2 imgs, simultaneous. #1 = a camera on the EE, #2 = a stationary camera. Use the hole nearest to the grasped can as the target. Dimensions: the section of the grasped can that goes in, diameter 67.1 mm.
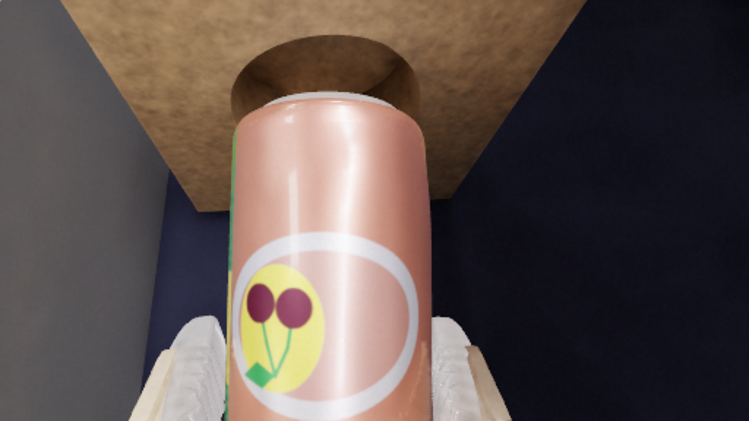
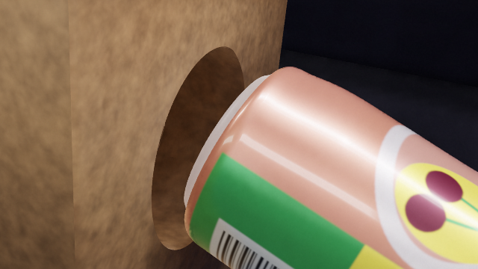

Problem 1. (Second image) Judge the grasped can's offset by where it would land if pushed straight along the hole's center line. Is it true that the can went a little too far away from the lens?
No
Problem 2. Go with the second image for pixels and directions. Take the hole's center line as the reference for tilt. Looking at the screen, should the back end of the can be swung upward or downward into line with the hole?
upward
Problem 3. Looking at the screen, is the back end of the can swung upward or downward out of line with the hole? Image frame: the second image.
downward
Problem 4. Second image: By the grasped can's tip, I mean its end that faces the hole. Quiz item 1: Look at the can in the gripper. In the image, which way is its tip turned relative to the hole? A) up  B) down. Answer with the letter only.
A
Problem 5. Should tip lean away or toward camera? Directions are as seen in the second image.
away
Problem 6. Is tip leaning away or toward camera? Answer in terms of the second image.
toward
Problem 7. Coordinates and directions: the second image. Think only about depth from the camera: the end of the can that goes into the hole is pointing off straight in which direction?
Toward the camera
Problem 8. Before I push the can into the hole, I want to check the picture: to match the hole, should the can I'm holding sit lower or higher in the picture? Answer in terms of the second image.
lower
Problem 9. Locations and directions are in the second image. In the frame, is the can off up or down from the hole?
up
